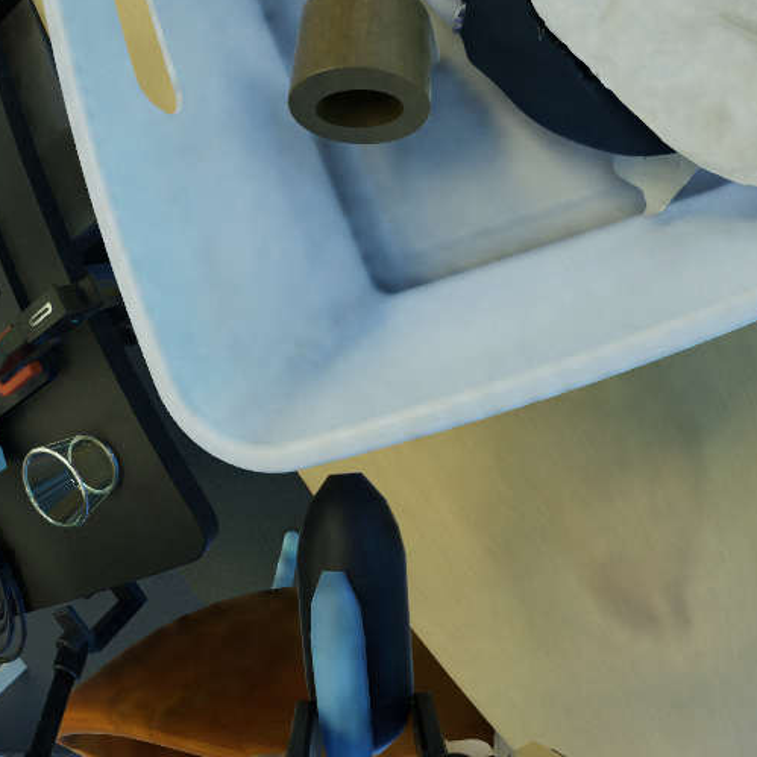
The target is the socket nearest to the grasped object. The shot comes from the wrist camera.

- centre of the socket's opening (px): (359, 109)
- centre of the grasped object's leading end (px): (345, 473)
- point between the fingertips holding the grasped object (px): (365, 721)
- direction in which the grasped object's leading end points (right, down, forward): [-0.06, -0.98, 0.21]
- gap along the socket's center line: 125.0 mm
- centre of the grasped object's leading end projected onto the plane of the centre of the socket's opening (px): (364, 105)
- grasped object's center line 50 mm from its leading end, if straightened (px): (339, 631)
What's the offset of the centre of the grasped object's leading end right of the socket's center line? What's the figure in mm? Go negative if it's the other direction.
1.7
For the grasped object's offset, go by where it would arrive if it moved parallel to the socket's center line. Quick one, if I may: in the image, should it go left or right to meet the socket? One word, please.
left
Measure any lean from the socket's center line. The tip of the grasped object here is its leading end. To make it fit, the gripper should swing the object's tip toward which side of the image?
Right
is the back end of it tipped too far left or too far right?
right
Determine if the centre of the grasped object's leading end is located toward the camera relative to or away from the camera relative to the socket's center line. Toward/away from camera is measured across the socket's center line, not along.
toward
